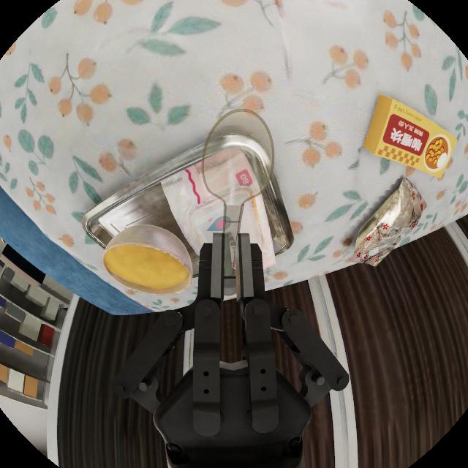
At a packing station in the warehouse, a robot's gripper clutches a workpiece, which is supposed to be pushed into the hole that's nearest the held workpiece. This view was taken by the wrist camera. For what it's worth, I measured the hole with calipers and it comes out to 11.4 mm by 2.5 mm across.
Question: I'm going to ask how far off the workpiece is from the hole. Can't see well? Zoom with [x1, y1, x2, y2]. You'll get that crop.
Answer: [180, 220, 280, 320]
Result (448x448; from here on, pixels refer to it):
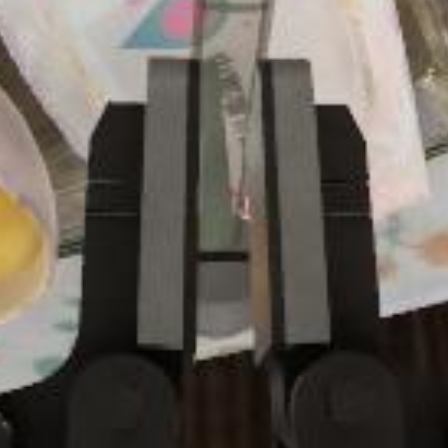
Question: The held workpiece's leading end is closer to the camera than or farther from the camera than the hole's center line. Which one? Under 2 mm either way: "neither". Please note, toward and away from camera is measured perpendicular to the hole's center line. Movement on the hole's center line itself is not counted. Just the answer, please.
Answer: neither
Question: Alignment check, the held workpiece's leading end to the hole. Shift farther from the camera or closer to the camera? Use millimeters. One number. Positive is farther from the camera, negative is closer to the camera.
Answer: -0.3
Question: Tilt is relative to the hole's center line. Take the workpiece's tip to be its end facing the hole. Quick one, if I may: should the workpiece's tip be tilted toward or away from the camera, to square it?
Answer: Toward
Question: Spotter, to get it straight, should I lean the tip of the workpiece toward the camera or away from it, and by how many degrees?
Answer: Toward the camera, 7°
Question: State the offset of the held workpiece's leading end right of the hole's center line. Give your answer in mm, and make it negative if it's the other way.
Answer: -2.1
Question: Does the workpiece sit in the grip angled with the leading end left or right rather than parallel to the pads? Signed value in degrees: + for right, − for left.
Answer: 0
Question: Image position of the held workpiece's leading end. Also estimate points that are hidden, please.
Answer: (209, 249)
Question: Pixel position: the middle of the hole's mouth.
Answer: (219, 256)
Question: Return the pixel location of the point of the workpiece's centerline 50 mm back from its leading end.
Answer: (223, 105)
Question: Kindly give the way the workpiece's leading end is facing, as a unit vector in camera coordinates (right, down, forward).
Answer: [-0.07, 0.58, 0.81]
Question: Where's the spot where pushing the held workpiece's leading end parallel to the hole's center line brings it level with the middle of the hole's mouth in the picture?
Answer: (208, 253)
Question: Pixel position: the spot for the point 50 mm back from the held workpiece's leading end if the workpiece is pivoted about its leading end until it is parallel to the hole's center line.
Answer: (226, 69)
